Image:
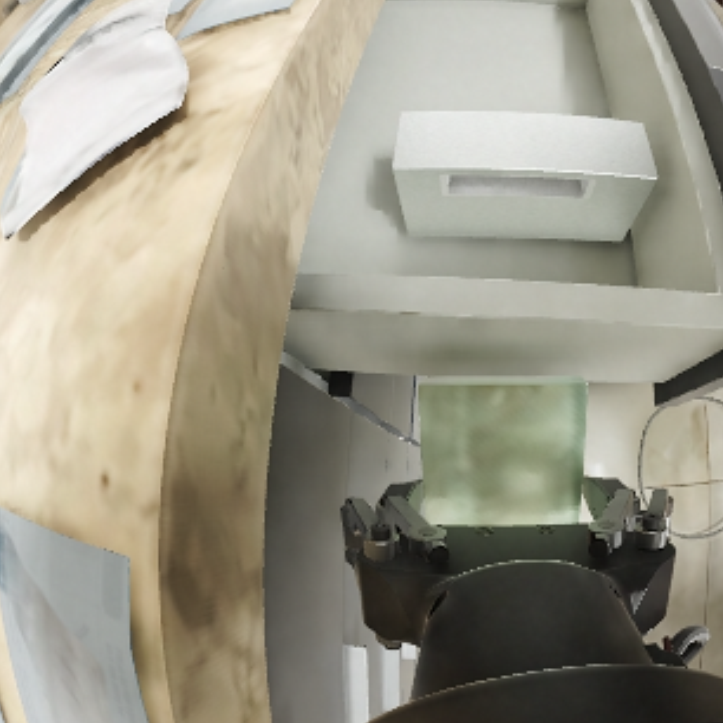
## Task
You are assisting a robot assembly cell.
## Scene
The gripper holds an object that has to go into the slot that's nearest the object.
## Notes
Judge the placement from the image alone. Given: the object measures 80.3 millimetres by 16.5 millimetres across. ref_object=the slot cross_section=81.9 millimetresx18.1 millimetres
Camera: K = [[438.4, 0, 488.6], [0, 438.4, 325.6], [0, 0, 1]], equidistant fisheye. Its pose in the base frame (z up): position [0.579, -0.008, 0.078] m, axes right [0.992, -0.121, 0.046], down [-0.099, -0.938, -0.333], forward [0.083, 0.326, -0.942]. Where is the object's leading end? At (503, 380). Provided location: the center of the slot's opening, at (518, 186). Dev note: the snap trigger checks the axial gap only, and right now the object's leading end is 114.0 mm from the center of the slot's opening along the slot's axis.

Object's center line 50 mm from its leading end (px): (502, 474)
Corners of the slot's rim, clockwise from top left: (447, 175), (589, 180), (583, 198), (448, 194)
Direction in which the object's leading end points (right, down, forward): [-0.01, -0.99, -0.11]
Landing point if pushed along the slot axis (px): (499, 186)
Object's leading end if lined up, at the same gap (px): (526, 379)
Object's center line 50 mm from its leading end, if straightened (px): (504, 485)

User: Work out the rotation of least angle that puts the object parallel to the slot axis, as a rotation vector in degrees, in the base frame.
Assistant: [-26, 3, -1]

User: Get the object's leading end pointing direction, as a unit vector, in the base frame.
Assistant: [0.08, 0.90, 0.43]

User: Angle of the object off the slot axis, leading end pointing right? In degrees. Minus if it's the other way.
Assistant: 1

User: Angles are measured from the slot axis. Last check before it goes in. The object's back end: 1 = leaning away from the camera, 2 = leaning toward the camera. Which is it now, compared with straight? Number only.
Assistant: 1

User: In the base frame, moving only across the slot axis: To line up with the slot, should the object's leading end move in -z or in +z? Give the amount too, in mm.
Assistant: Can't tell exactly from this view: probably between 7.0 mm -z and 3.0 mm +z. A closer look or another angle would help.
